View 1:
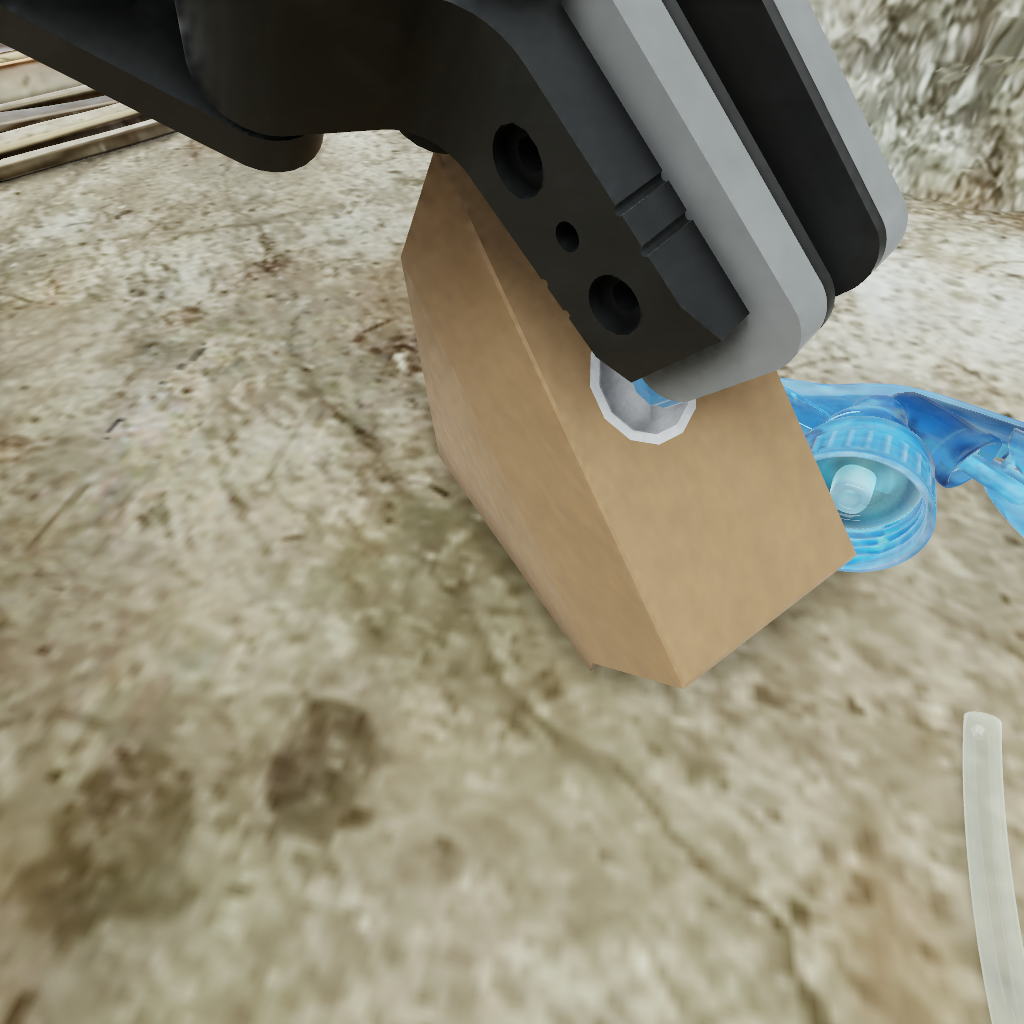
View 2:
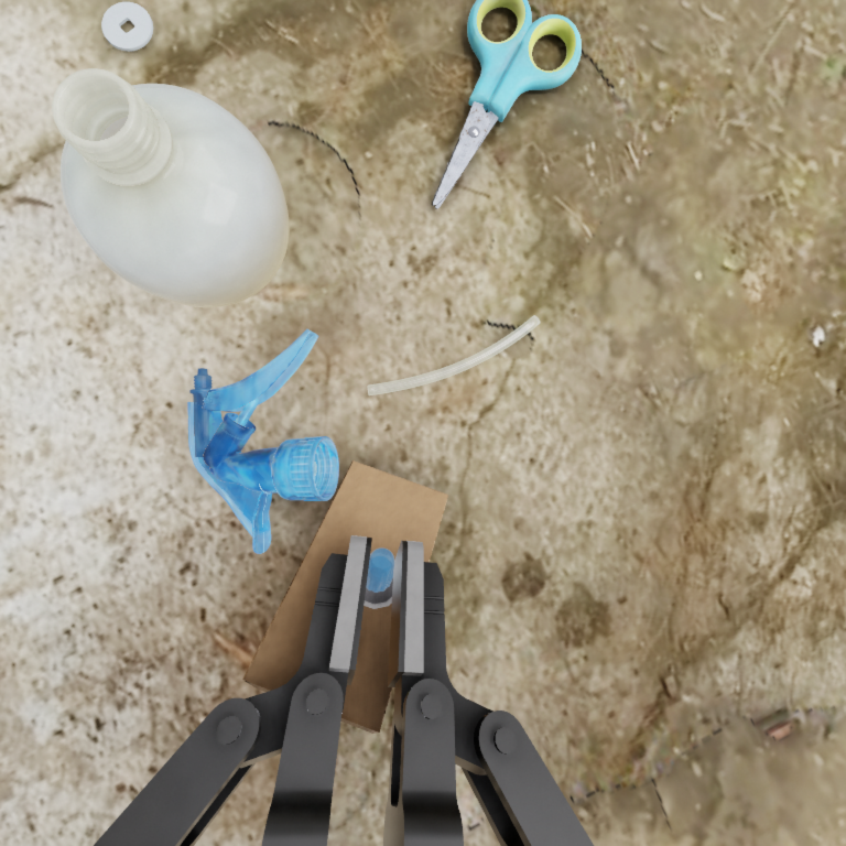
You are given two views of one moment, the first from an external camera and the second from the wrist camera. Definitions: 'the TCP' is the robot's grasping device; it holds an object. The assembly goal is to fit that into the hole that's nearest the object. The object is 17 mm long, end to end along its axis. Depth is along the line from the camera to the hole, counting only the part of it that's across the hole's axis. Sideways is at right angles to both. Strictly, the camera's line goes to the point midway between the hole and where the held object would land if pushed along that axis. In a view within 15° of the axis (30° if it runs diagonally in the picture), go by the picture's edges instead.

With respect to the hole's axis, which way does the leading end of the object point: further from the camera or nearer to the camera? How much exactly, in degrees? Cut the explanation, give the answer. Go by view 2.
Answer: 5° nearer

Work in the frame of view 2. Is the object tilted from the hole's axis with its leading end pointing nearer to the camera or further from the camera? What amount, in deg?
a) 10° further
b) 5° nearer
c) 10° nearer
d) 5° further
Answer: b

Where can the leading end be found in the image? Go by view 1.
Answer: (657, 372)

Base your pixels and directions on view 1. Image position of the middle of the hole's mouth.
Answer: (645, 381)

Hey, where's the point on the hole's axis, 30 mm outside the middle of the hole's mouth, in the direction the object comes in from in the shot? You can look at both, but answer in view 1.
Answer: (811, 286)

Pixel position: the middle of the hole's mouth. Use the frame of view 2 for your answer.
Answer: (376, 579)

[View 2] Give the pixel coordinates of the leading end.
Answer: (377, 577)

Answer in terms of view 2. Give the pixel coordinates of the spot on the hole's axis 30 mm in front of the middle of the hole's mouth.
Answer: (384, 550)

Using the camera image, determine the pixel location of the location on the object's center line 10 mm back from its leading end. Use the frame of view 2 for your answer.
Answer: (380, 566)

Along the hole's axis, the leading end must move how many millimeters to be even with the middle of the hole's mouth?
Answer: 3.3 mm

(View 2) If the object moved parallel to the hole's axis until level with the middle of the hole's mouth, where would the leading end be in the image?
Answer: (376, 580)

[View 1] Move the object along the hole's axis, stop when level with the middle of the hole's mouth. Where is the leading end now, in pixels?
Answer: (644, 379)
